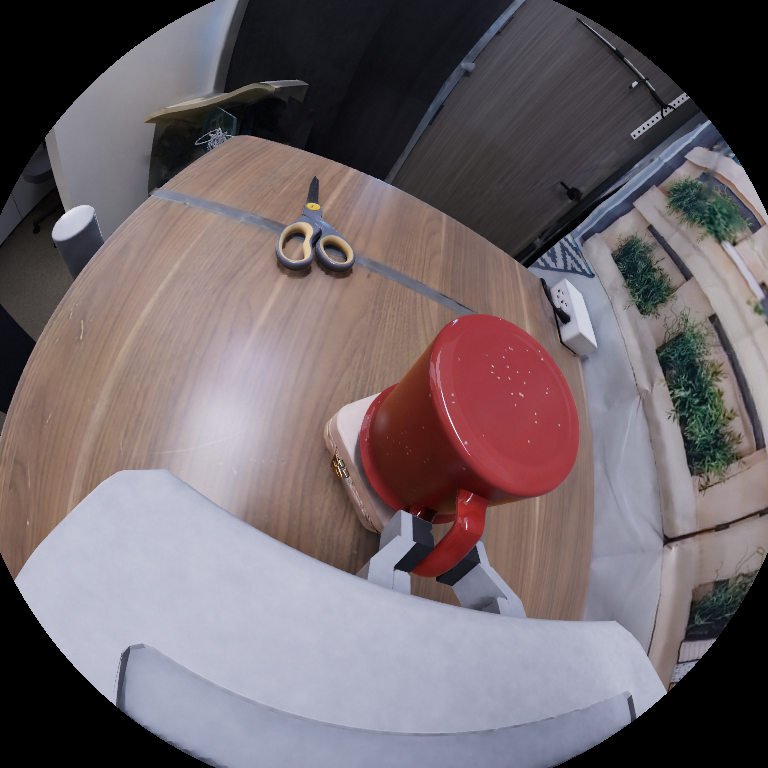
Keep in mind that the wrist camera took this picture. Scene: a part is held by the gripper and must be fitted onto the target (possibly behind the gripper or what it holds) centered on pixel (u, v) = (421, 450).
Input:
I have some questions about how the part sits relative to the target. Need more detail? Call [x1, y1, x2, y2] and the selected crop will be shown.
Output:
[270, 280, 620, 630]
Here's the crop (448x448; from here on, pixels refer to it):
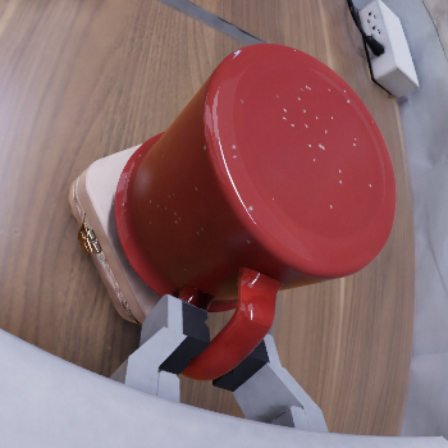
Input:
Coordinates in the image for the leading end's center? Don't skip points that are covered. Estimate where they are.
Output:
(208, 215)
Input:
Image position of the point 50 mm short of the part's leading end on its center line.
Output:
(269, 178)
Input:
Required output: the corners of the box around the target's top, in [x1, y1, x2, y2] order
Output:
[91, 124, 273, 327]
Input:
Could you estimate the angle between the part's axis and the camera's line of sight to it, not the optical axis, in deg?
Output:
32 deg
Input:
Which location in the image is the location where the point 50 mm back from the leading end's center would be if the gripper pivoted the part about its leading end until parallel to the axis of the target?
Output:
(281, 192)
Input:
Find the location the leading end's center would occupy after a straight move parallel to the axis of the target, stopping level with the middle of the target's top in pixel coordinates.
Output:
(180, 223)
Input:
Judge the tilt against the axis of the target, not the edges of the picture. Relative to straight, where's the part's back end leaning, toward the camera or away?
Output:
It's leaning toward the camera.
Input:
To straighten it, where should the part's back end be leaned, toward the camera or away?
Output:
It should be leaned away from the camera.
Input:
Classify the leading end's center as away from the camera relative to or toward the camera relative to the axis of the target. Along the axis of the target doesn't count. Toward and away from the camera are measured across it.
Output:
toward
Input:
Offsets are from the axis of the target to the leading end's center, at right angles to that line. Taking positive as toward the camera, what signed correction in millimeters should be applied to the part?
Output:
-9 mm
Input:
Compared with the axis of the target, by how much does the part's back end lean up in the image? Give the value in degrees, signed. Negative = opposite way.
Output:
7
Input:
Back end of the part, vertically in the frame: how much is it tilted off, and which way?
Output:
7°, up
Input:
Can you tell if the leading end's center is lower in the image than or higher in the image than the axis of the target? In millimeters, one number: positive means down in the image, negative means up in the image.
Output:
1
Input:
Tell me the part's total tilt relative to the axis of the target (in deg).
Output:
8 deg
